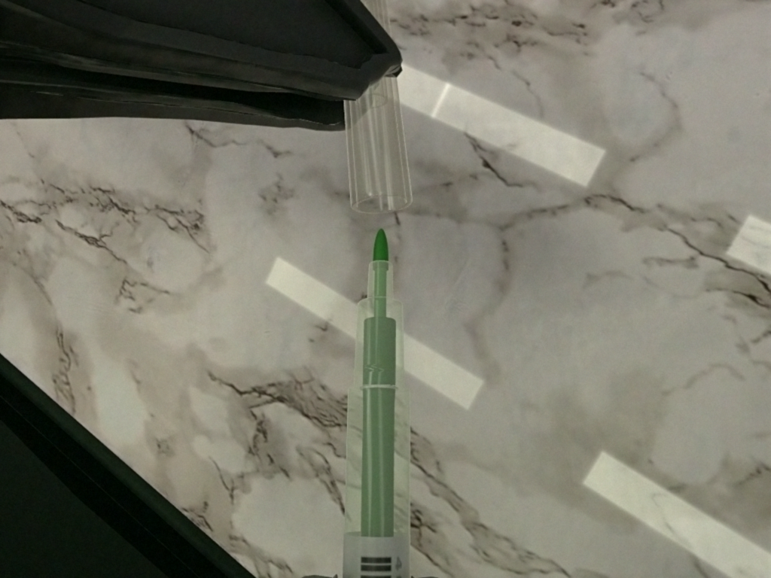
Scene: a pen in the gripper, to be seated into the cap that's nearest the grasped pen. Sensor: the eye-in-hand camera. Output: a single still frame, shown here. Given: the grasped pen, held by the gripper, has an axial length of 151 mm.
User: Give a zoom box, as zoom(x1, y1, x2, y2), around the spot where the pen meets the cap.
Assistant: zoom(300, 180, 490, 370)
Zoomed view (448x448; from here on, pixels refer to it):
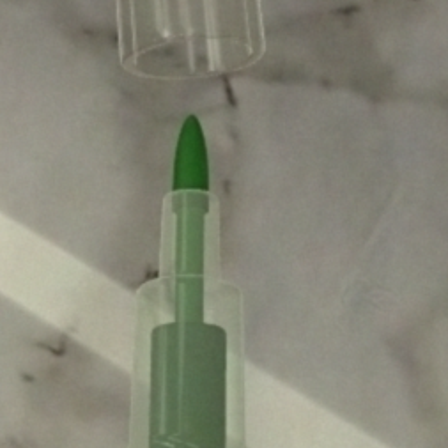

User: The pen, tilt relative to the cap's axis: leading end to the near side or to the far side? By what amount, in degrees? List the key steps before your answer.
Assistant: If it were straight, the pen would be seen about 75° from end-on
It's seen about 68° from end-on
Its tail end leans 75 - 68 = 7° to the near side, so its leading end points to the far side
Answer: far side, 7°

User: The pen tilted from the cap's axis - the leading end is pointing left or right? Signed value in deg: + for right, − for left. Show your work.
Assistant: Leading end at (191, 114)
10 mm back along its center line: (190, 247)
If it were straight, that would be at (205, 251)
The difference has a component of 14.9 px left
At about 14.21 px/mm, that's 14.9 / 14.21 = 1.0 mm
Its tail end leans asin(1.0 / 10) = 6° that way, so its leading end points right
Answer: 6
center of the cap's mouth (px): (193, 58)
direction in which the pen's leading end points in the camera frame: [0.01, -0.96, 0.28]
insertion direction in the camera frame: [-0.10, -0.98, 0.16]

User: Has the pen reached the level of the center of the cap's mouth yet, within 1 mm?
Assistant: no
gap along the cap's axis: 4.2 mm
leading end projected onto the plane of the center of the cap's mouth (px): (186, 58)
